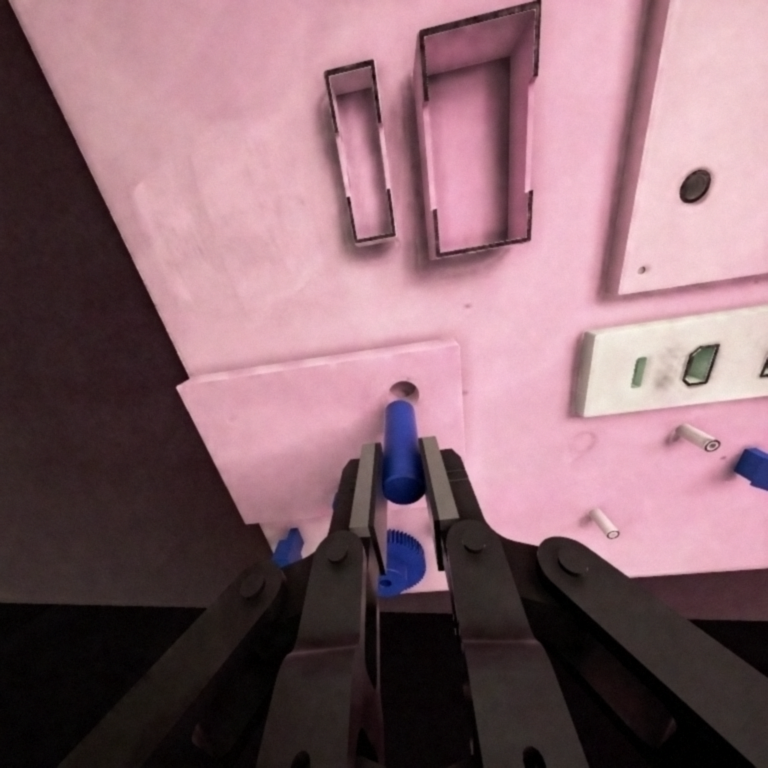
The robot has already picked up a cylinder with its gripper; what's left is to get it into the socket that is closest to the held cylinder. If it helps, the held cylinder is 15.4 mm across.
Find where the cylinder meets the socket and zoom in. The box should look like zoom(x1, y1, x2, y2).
zoom(330, 340, 500, 510)
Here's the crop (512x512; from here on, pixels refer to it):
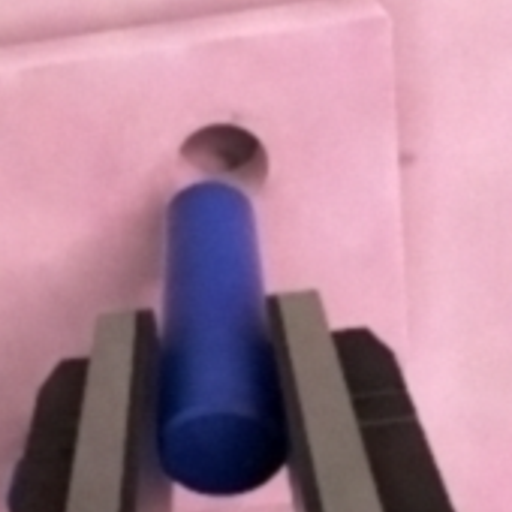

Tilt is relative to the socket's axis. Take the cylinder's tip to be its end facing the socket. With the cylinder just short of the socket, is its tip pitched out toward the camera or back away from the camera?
Out toward the camera

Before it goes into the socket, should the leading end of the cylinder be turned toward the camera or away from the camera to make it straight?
away

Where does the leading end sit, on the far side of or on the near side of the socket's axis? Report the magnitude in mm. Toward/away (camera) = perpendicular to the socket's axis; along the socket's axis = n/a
5.7 mm to the far side

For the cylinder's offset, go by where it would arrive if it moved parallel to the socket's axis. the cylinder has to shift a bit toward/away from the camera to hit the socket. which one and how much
toward, 5.7 mm

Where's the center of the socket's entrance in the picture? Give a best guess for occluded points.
(221, 167)

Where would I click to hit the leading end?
(209, 218)

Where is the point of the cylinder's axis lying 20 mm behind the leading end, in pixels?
(213, 294)

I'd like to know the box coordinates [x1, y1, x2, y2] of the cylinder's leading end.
[163, 178, 255, 255]

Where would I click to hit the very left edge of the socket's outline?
(175, 170)

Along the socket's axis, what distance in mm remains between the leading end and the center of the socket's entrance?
7.4 mm

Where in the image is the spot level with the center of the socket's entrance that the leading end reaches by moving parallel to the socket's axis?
(208, 197)
